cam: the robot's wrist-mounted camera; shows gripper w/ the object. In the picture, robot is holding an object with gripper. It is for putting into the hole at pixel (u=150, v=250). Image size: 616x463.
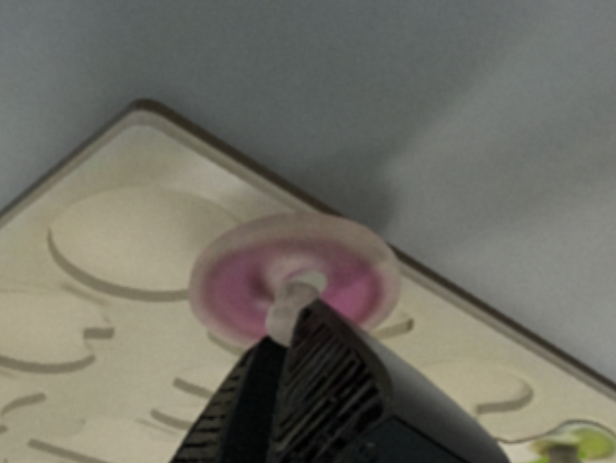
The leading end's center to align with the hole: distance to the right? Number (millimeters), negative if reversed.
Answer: -29.0
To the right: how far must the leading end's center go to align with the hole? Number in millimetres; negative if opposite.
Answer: -29.0
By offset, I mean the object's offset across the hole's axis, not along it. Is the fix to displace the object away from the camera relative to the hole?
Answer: Yes
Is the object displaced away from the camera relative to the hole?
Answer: No
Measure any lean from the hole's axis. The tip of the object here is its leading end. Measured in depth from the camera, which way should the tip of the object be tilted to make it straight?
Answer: Toward the camera
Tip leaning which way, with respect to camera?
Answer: Away from the camera.
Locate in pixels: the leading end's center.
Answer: (291, 282)
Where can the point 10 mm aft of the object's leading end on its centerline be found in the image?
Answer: (288, 323)
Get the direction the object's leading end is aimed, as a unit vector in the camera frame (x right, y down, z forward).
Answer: [0.06, -0.80, 0.60]
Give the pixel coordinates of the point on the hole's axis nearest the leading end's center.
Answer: (145, 282)
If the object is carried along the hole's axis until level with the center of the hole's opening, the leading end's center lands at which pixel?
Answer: (293, 250)
